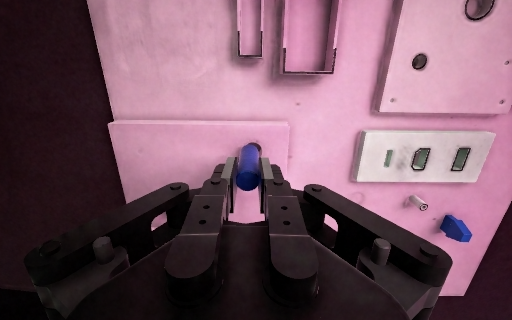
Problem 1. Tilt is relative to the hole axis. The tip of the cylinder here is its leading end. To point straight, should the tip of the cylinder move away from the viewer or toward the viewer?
away
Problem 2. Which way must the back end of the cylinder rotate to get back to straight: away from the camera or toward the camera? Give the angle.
Toward the camera, 2°
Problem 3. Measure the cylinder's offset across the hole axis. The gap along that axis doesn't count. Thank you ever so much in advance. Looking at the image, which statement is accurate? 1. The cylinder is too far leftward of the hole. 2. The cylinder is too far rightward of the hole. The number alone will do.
1
